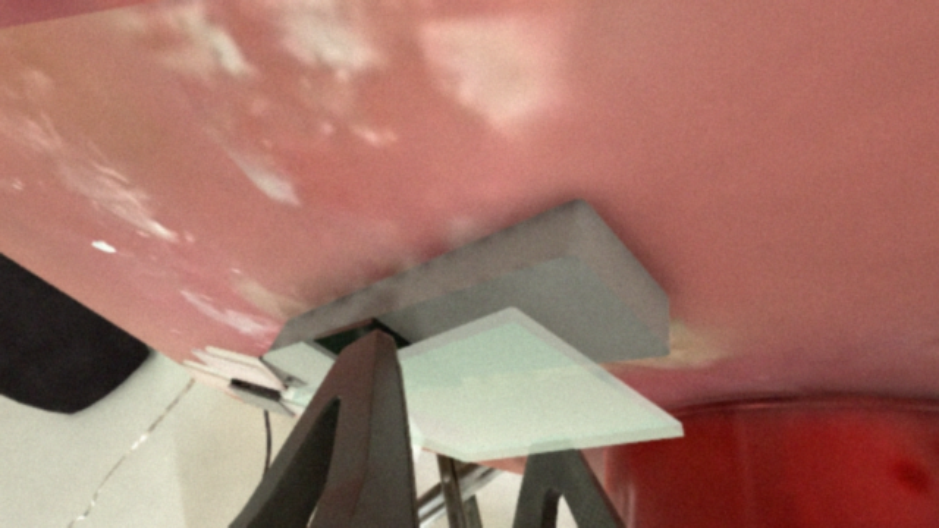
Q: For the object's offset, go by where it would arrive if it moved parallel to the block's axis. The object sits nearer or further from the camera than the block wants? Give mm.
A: Nearer, 19.3 mm.

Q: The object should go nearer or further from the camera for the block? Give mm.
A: Further, 19.3 mm.

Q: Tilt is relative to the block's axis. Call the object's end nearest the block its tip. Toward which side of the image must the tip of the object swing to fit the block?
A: Right
